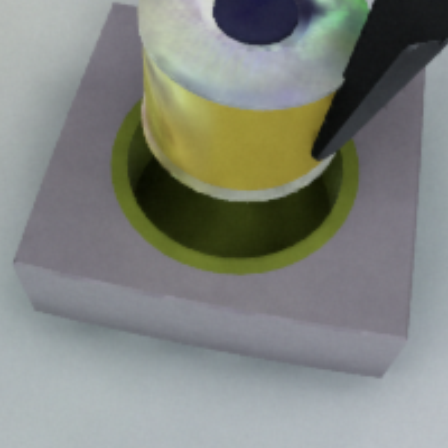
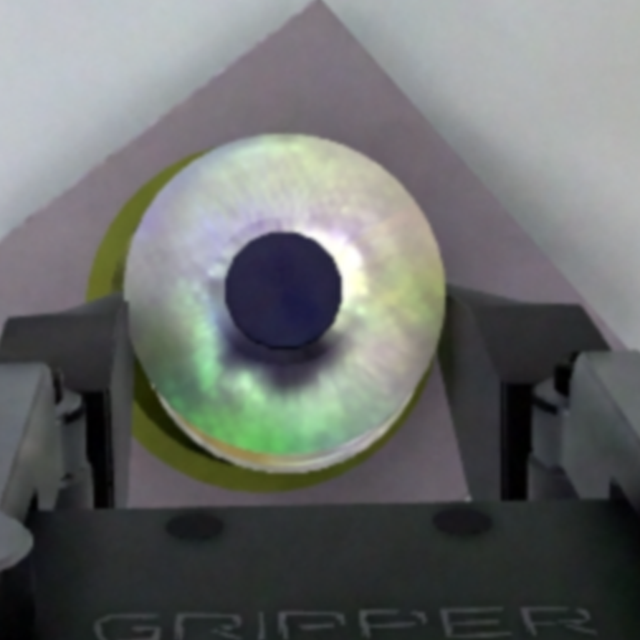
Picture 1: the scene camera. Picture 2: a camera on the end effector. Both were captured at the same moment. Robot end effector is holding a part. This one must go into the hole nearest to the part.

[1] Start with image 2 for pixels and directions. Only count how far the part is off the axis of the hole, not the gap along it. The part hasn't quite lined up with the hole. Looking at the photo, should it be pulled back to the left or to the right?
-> It should be pulled back to the left.

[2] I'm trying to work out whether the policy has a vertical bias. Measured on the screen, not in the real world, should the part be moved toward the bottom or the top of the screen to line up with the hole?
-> Top

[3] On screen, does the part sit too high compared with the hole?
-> No

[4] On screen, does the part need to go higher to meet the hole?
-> Yes
